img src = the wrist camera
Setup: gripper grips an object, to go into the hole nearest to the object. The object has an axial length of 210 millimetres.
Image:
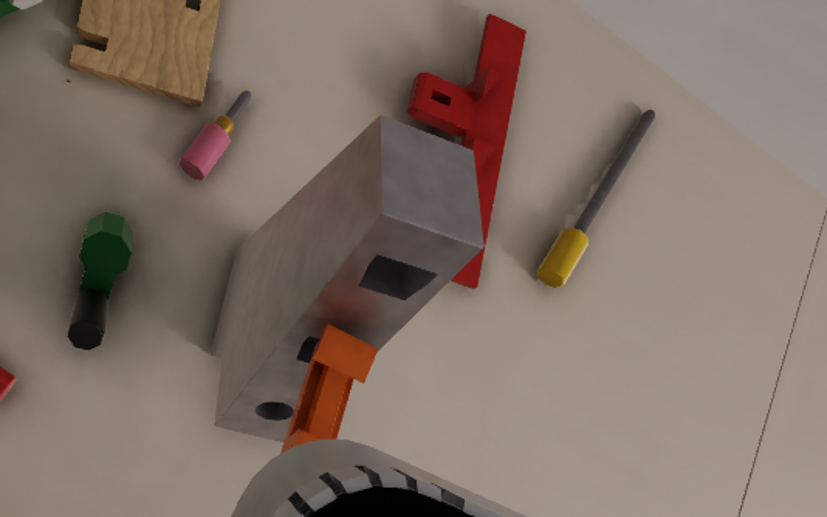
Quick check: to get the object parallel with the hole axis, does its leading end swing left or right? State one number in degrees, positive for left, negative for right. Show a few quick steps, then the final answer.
Leading end at (343, 345)
30 mm back along its center line: (322, 417)
If it were straight, that would be at (342, 420)
The difference has a component of 20.5 px left
At about 3.01 px/mm, that's 20.5 / 3.01 = 6.8 mm
Its back end leans asin(6.8 / 30) = 13° that way, so its leading end points right
=> 13

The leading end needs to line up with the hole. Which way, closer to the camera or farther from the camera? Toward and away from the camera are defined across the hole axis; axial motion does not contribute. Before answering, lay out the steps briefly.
Leading end at (343, 345), hole at (326, 354)
Gap along the axis ≈ 4.2 mm
Pushed straight in, it lands at (344, 335)
Its miss has a component of 19.5 px closer to the camera
Scale that way ≈ 1.5 px/mm
Offset = 19.5 / 1.5 = 13.0 mm
=> Farther
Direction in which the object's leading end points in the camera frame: [0.29, -0.81, 0.51]
